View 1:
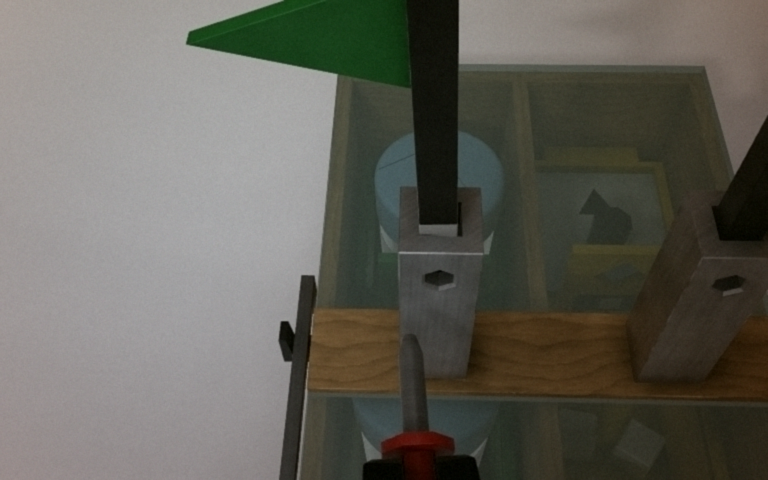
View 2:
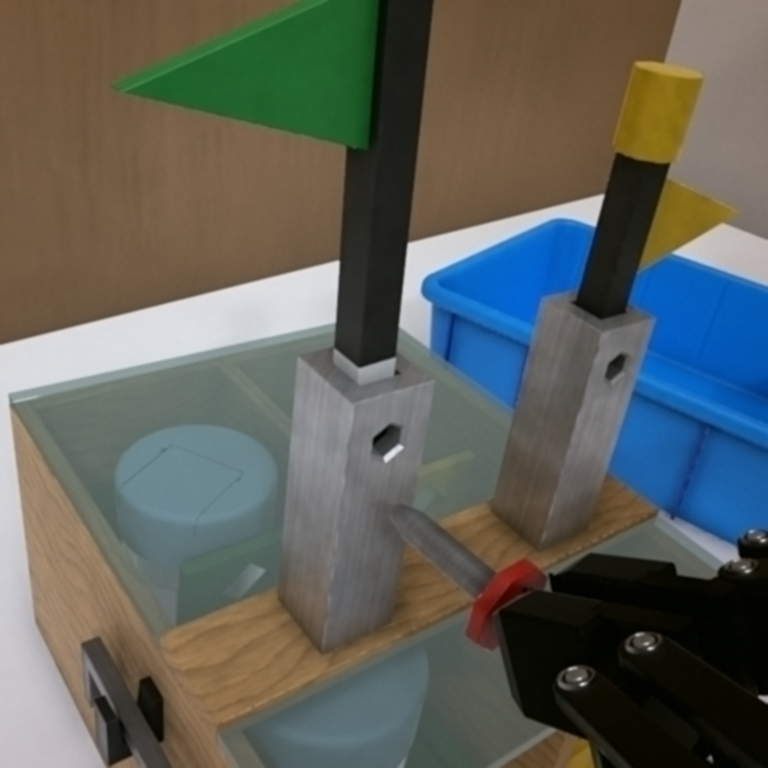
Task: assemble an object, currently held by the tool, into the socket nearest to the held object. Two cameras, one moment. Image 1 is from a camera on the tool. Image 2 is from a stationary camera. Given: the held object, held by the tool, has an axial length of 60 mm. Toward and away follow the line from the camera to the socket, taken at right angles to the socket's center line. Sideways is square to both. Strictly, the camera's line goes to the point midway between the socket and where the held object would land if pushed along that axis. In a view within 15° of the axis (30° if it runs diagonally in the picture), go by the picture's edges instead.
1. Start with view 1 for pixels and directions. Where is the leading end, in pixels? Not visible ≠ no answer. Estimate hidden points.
(409, 336)

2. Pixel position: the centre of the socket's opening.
(439, 280)

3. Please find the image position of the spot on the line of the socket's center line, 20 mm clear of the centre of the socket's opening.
(439, 354)

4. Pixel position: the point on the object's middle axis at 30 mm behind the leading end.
(417, 457)

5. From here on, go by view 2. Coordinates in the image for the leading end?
(395, 509)

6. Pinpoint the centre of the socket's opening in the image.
(388, 442)

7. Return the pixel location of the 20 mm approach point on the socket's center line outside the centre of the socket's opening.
(452, 499)

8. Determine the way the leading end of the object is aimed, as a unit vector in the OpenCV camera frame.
[-0.65, -0.47, 0.60]

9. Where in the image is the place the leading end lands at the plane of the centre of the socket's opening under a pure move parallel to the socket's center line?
(356, 472)

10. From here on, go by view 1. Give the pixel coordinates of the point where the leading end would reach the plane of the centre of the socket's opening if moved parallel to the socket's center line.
(410, 290)

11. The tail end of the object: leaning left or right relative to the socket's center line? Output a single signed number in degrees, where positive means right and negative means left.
5

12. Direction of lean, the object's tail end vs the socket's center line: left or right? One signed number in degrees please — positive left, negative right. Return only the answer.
-5

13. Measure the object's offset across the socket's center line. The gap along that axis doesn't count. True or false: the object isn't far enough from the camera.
False

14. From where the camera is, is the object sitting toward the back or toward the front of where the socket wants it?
back
